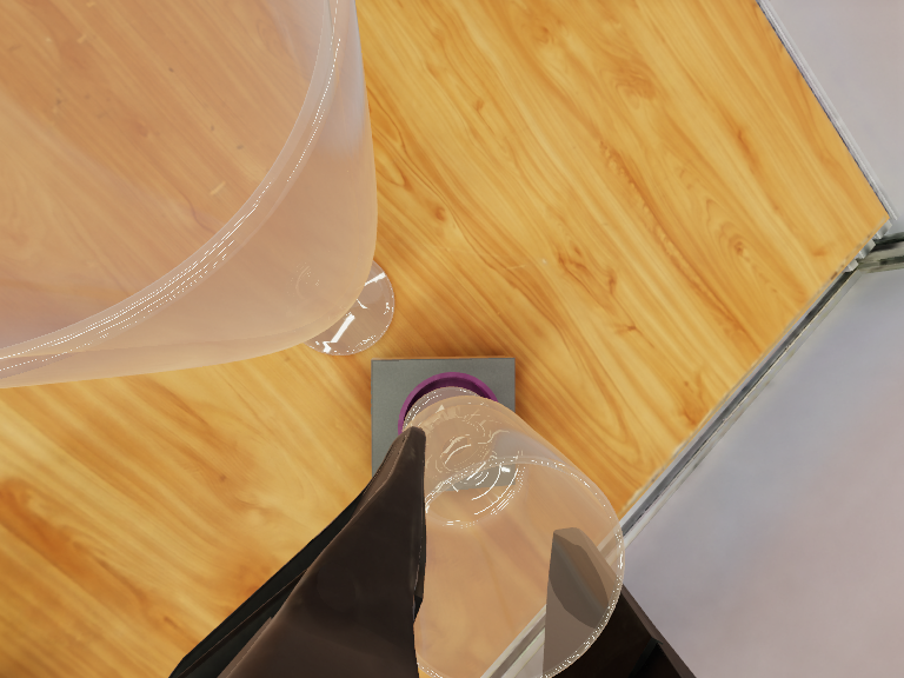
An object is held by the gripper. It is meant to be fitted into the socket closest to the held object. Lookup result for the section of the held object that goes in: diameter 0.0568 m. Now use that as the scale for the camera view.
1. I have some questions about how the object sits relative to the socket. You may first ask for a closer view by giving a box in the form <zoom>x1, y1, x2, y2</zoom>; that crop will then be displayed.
<zoom>320, 280, 650, 610</zoom>
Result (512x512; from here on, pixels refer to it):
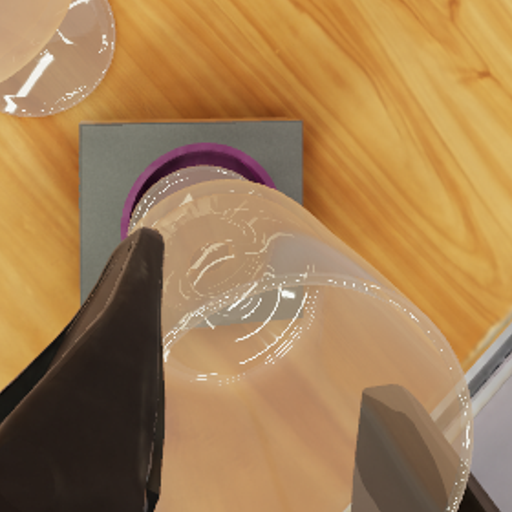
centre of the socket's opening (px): (204, 225)
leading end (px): (201, 237)
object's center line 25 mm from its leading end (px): (212, 262)
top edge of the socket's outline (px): (204, 150)
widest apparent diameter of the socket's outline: 152 px
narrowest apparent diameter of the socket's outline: 144 px
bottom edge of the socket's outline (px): (204, 300)
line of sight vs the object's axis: 21.2°
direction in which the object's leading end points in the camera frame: [-0.15, -0.07, 0.99]
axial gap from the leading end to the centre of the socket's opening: 11.6 mm
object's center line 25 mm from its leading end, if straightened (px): (215, 257)
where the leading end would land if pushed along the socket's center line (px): (196, 229)
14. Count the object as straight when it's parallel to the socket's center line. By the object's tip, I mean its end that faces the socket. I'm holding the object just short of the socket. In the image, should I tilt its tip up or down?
Down
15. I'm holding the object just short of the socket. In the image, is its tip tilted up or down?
Up
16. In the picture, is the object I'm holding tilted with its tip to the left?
No
